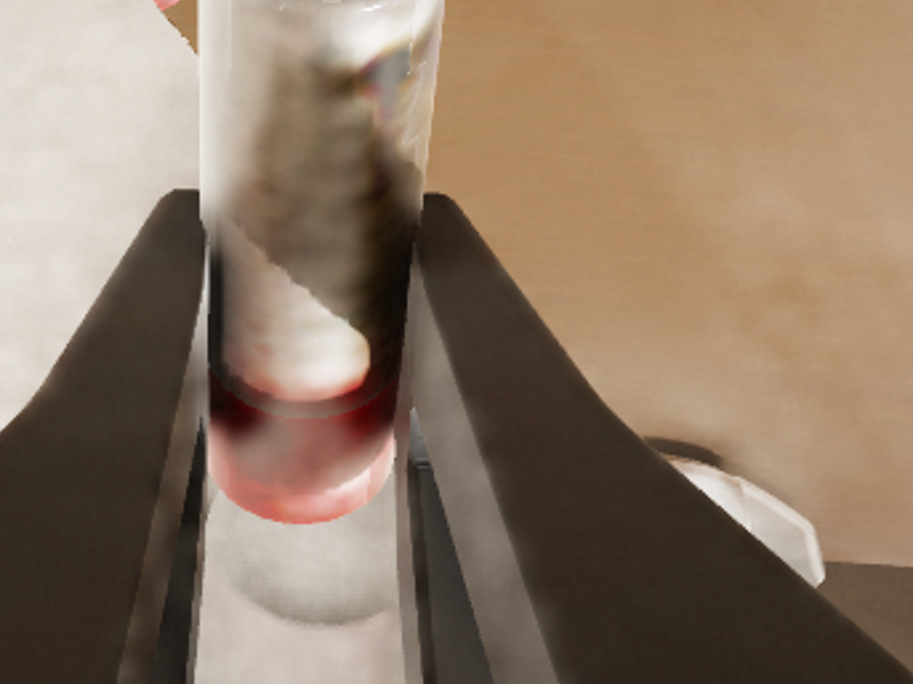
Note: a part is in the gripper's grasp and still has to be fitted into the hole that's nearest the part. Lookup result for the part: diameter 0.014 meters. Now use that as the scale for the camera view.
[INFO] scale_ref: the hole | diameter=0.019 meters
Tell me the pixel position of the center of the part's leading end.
(297, 457)

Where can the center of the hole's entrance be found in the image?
(322, 500)

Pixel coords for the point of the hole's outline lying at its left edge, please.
(196, 496)

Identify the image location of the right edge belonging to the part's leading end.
(391, 461)

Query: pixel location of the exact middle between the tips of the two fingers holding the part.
(305, 257)

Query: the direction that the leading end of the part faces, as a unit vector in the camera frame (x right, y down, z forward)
[-0.02, 0.69, 0.72]

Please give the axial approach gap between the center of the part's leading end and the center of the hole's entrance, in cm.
0.6

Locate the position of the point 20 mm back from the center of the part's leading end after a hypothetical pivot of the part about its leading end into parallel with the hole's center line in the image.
(298, 366)

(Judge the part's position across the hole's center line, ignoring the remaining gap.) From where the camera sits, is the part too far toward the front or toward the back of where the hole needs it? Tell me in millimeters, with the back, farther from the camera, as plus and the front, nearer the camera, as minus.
+2 mm

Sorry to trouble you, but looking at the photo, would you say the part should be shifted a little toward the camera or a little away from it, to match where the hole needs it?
toward

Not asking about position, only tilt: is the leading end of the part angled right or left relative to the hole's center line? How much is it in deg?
1° left

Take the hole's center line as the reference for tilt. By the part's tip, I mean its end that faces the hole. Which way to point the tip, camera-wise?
Away from the camera.

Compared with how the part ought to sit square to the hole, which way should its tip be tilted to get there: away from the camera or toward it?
Away from the camera
